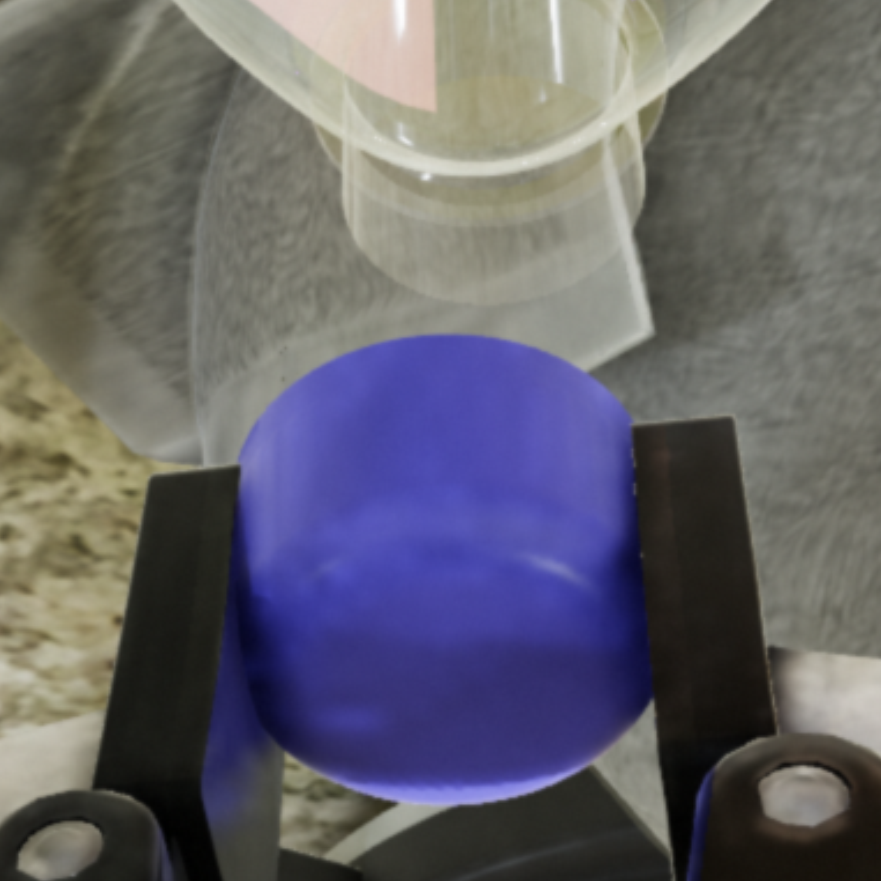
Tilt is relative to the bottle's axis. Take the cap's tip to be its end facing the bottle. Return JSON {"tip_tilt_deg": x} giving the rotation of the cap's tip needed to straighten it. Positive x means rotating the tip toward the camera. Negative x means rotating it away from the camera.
{"tip_tilt_deg": 5.5}
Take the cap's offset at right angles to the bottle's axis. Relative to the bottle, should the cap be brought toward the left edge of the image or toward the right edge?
It should be brought toward the right edge.
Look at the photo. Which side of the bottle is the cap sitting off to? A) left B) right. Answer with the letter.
A
